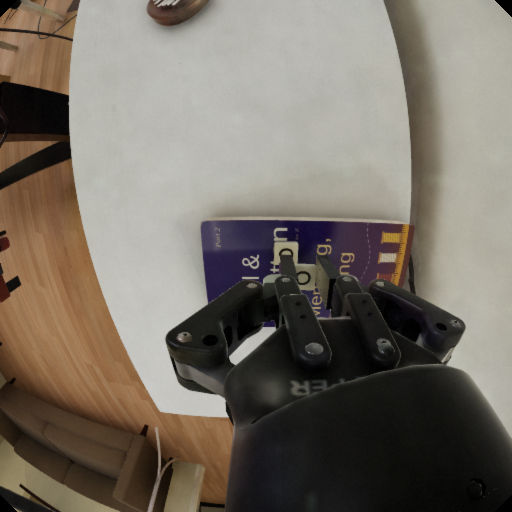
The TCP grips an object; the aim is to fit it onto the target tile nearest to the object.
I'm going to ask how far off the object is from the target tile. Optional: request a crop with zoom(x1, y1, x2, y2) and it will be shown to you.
zoom(240, 210, 340, 310)
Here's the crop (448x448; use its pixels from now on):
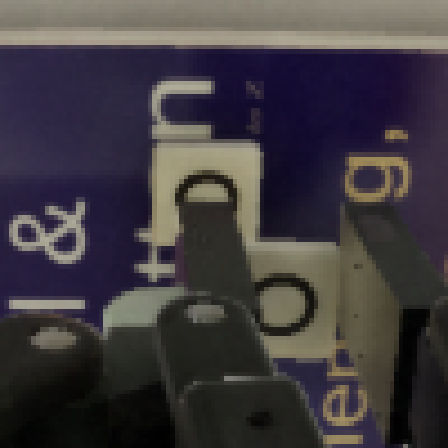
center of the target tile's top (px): [207, 199]
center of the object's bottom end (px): [277, 296]
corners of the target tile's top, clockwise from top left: [154, 147], [263, 147], [257, 249], [152, 249]
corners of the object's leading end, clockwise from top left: [222, 238], [339, 241], [328, 350], [215, 349]
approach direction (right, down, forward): [0.02, -0.35, 0.94]
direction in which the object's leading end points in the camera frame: [0.03, -0.27, 0.96]
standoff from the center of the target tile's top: 23 mm
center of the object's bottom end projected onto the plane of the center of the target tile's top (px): [258, 243]

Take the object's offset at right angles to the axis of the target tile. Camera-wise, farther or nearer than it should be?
Farther

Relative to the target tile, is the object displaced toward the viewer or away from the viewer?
Away from the viewer

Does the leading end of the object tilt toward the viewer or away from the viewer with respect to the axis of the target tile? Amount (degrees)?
Can't tell exactly from this view: somewhere between 5° toward and 22° away. I'd look again from closer, or from another side.
